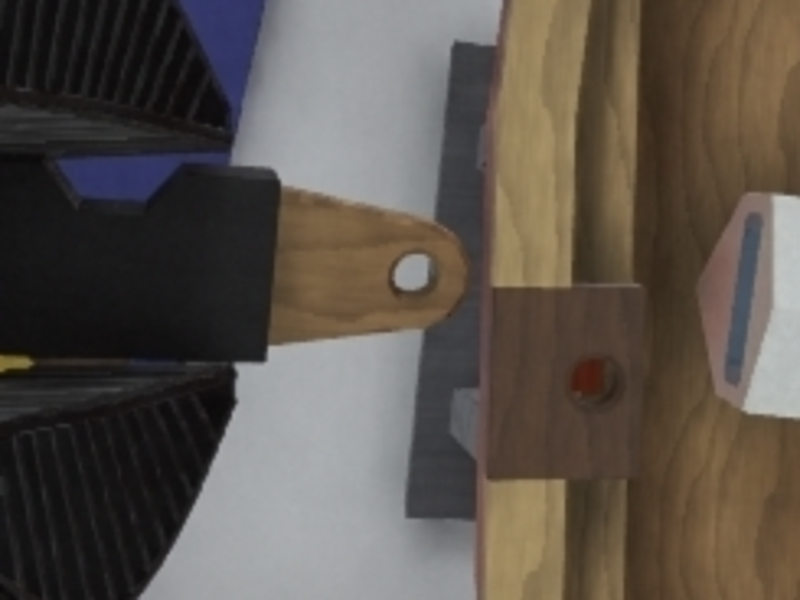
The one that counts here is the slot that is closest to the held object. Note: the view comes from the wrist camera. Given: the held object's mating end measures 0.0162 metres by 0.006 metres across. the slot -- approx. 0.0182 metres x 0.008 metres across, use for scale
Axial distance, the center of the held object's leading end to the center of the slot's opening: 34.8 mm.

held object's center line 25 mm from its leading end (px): (259, 264)
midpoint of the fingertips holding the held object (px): (123, 260)
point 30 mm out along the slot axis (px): (511, 268)
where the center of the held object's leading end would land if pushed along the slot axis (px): (731, 308)
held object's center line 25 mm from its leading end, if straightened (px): (260, 248)

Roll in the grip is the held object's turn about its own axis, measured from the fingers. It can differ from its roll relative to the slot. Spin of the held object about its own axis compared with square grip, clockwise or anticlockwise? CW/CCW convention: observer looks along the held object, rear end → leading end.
clockwise

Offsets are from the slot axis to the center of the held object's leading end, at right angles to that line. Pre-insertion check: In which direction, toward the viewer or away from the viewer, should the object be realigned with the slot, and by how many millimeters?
Toward the viewer, 5.8 mm

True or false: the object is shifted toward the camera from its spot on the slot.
False

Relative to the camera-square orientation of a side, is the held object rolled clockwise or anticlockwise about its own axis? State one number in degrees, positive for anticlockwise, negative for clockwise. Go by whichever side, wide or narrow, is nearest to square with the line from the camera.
-12

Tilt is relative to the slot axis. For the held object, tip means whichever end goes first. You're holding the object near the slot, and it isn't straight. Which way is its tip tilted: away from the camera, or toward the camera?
away
